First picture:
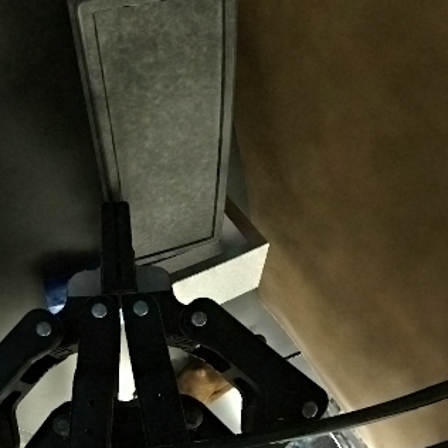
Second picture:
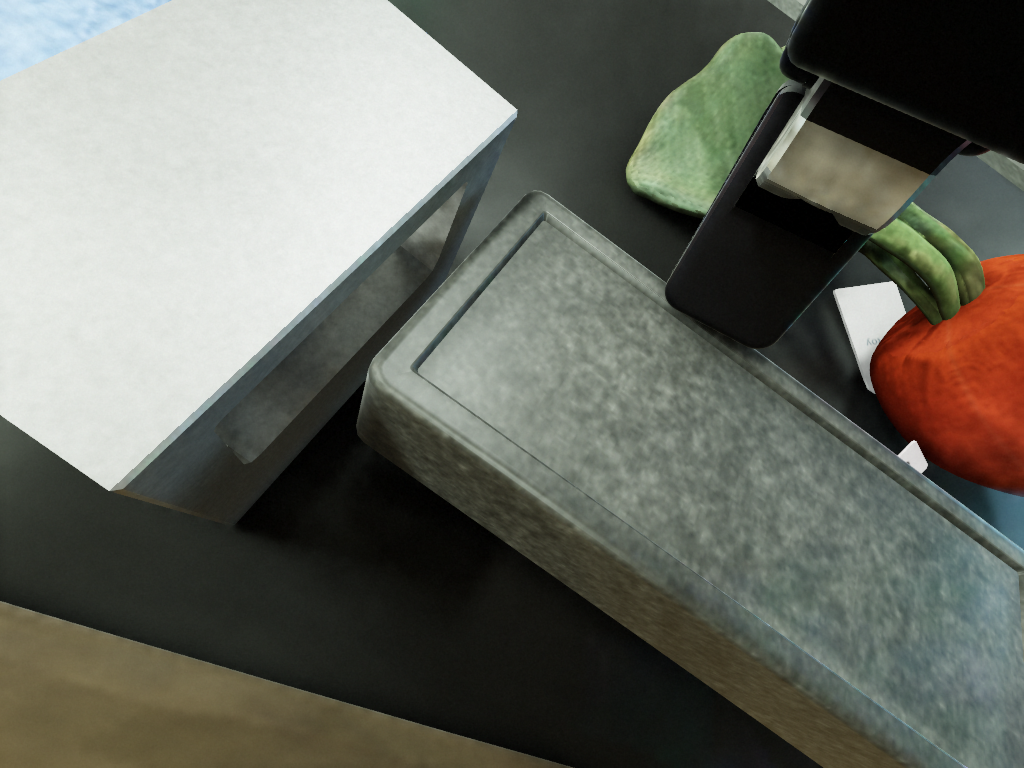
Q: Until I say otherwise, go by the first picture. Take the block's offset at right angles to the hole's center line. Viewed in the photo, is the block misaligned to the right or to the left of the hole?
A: Left
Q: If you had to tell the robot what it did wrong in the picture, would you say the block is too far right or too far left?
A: I'd say it's too far left.
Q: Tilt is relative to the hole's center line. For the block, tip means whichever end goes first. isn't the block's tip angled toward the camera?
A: no
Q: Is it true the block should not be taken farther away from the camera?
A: No
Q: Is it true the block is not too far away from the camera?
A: Yes
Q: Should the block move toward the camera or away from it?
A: away
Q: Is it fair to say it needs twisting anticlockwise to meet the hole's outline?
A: Yes
